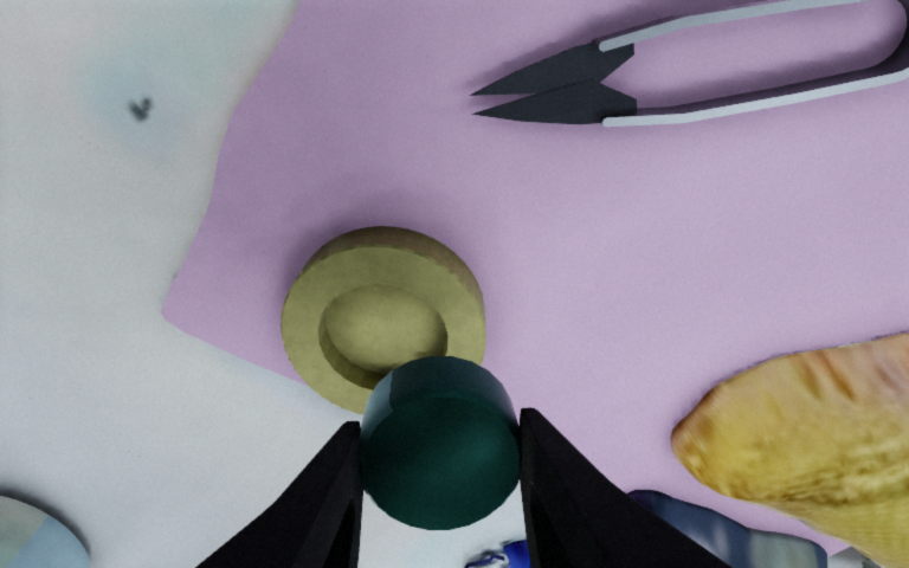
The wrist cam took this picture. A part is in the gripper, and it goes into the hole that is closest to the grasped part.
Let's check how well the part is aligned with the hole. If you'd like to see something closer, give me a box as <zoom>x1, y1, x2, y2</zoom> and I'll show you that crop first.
<zoom>210, 128, 650, 568</zoom>
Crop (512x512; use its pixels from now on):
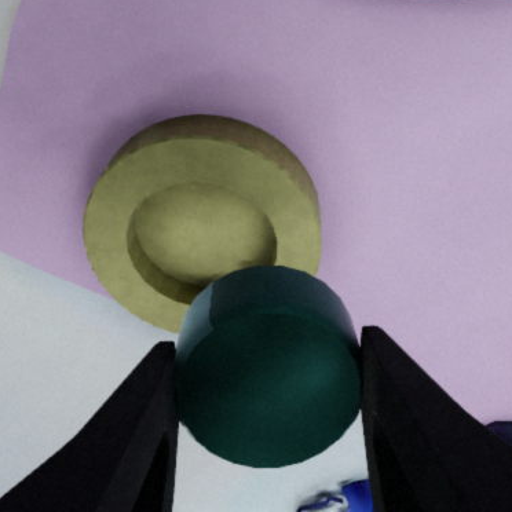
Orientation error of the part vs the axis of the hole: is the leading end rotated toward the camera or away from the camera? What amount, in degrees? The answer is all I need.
10.0° away
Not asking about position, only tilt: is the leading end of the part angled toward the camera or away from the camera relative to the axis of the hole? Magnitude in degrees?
10.0° away
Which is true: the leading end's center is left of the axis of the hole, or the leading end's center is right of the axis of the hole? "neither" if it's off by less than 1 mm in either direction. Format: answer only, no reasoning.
right
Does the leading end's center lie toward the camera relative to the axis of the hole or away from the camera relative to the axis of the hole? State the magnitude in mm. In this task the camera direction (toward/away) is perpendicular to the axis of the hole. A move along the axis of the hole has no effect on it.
6.0 mm toward
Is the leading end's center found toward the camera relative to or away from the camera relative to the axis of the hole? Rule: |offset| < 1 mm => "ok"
toward
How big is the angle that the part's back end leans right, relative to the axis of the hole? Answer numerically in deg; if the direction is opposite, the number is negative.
3.3
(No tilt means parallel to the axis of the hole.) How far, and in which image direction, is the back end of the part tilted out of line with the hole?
3.3° to the right
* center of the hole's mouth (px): (201, 246)
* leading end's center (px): (267, 345)
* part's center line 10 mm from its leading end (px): (268, 376)
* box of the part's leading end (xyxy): [178, 265, 354, 418]
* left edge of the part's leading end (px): (178, 333)
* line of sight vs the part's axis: 32.5°
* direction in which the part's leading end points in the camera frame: [-0.05, -0.31, 0.95]
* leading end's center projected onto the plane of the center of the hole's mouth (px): (276, 239)
